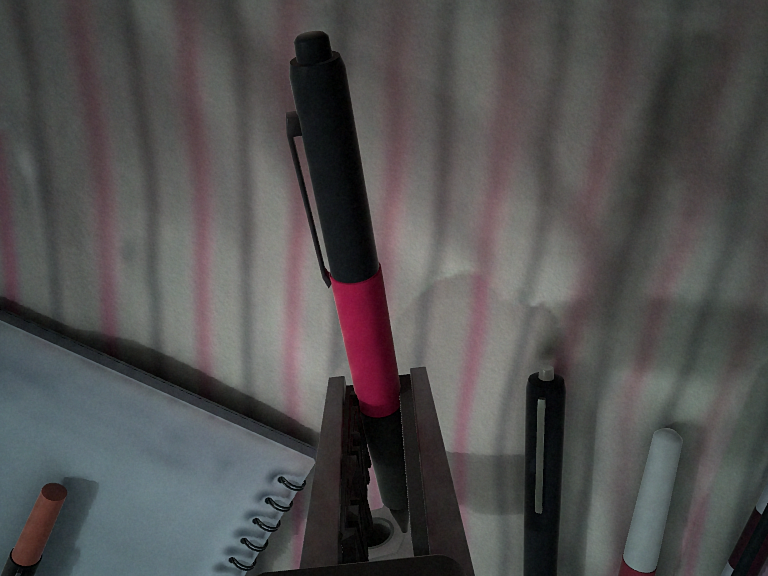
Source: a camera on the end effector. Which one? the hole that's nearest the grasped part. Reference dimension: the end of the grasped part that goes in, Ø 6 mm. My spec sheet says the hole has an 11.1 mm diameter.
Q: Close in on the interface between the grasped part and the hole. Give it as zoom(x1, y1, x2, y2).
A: zoom(340, 380, 530, 570)
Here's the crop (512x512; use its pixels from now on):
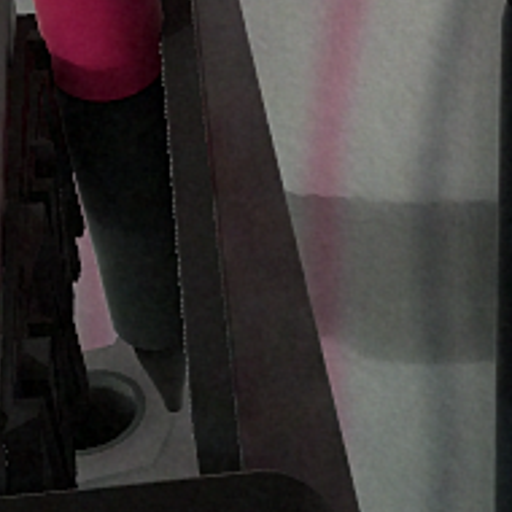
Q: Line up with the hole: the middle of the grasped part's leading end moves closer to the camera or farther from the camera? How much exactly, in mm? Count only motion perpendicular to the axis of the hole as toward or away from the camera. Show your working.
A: Leading end at [174, 404], hole at [86, 411]
Gap along the axis ≈ 0.7 mm
Pushed straight in, it lands at [175, 409]
Its miss has a component of 18.3 px closer to the camera
Scale that way ≈ 6.46 px/mm
Offset = 18.3 / 6.46 = 2.8 mm
So: farther, 2.8 mm
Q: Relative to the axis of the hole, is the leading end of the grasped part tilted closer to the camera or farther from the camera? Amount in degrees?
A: farther, 16°
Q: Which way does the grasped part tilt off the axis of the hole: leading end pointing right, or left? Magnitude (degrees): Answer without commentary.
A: 0°
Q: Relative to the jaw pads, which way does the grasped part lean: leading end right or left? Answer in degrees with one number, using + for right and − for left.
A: 1
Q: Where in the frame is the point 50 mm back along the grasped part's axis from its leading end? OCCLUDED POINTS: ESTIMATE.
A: [112, 78]
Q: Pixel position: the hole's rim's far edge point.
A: [80, 377]
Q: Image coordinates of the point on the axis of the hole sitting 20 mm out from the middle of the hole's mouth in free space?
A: [51, 258]
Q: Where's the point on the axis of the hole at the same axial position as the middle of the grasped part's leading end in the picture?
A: [85, 407]
